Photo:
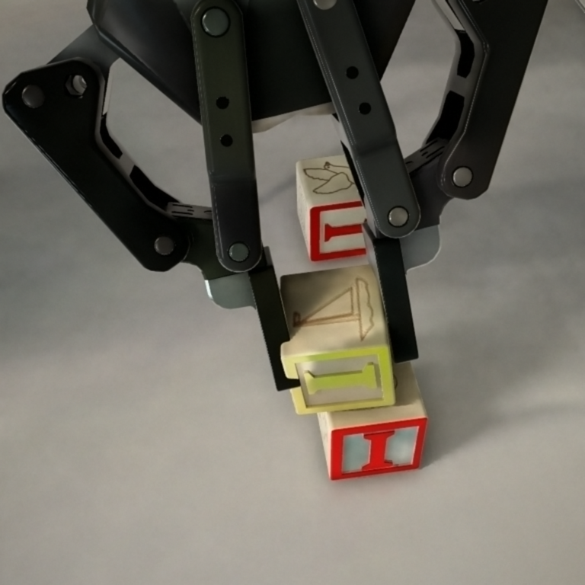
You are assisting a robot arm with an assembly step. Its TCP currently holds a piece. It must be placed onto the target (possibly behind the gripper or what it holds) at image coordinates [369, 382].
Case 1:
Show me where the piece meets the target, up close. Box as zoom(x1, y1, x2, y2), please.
zoom(240, 220, 490, 470)
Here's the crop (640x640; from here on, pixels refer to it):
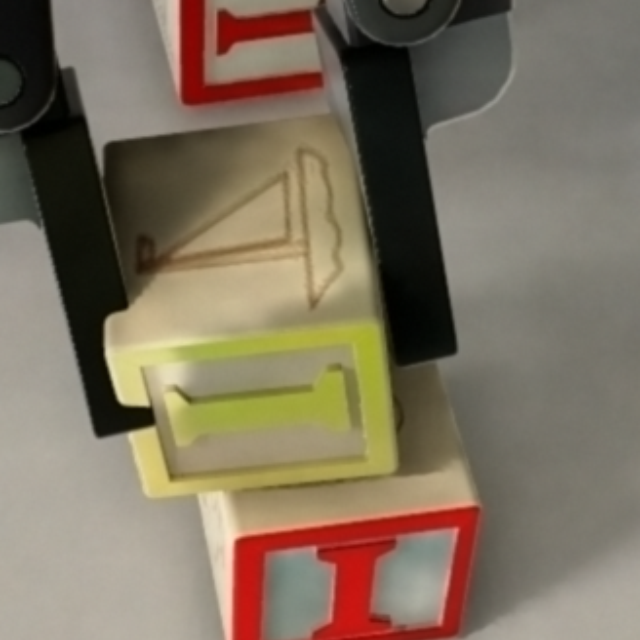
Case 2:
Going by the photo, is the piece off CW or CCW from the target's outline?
It's off 7° CW.
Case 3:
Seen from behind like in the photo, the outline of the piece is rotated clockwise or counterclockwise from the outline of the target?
clockwise
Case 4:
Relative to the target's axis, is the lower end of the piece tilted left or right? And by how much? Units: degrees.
7° right
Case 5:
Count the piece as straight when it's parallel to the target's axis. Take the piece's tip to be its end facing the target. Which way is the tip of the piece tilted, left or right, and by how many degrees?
Right, 7 degrees
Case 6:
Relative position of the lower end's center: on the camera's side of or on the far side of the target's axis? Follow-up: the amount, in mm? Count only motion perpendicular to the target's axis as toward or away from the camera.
3 mm to the far side
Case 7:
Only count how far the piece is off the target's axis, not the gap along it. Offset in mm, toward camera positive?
-3 mm
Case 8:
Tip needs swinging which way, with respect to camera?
Toward the camera.
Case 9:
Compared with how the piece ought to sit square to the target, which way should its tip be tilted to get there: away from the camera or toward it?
Toward it
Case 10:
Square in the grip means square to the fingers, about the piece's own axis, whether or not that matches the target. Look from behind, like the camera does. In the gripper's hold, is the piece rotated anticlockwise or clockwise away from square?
It's rotated clockwise by 8 degrees.
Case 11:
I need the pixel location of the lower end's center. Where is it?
[263, 380]
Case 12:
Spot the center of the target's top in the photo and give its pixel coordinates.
[331, 416]
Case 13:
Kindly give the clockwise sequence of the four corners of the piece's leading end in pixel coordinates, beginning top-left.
[139, 294], [372, 267], [399, 474], [145, 501]
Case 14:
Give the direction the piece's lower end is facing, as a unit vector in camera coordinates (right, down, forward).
[0.16, 0.66, 0.74]
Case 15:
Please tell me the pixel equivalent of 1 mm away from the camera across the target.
6.7
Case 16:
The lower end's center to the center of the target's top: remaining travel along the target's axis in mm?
2 mm
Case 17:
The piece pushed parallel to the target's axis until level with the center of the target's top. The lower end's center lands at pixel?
[262, 392]
